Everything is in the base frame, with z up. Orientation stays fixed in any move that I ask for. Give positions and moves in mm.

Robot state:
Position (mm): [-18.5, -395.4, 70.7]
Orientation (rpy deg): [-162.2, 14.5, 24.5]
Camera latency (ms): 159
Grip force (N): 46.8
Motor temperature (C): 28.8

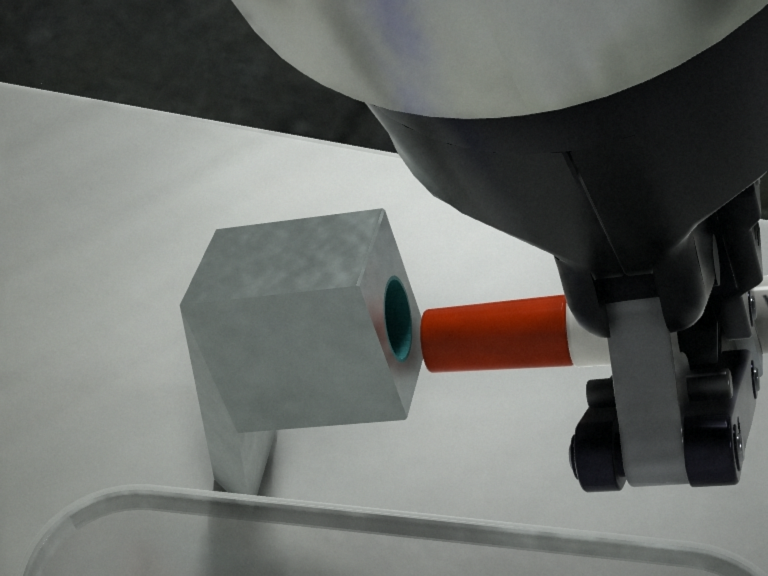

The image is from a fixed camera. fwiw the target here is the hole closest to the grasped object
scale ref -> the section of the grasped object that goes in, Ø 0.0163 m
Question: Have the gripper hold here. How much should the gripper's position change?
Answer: [0.0, 0.0, 0.0]
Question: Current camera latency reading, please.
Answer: 159 ms
